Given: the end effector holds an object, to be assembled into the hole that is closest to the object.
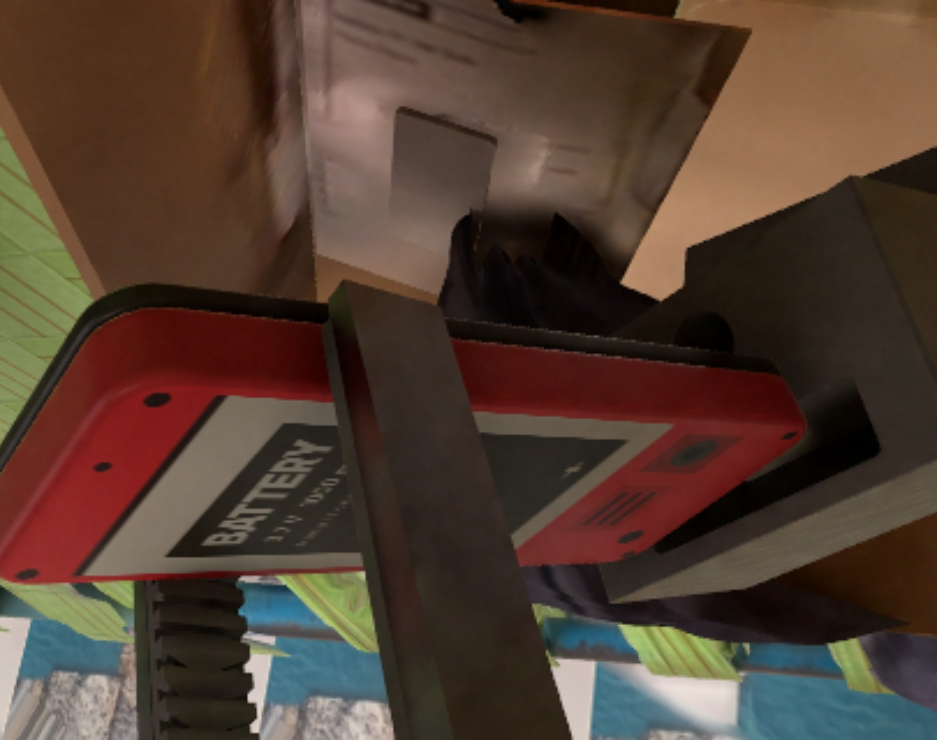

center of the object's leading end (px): (706, 467)
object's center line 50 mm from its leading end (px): (473, 459)
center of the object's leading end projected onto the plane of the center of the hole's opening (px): (716, 466)

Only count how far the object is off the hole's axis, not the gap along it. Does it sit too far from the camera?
Yes.
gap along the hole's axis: 2.6 mm

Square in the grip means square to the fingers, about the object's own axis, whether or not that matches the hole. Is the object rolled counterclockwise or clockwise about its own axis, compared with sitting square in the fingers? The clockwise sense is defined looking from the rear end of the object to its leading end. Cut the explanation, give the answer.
clockwise

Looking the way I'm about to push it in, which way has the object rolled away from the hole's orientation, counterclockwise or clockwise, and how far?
Counterclockwise, 8°.

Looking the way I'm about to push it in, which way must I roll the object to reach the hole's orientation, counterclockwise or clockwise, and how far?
Clockwise, 8°.
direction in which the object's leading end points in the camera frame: [0.79, 0.07, 0.61]

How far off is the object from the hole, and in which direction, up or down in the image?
0.8 mm up

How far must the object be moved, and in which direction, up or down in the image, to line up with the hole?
0.8 mm down
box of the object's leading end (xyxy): [613, 367, 815, 557]
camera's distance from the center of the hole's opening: 20.3 cm
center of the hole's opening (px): (746, 471)

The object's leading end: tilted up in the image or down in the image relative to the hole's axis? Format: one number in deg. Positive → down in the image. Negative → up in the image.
2
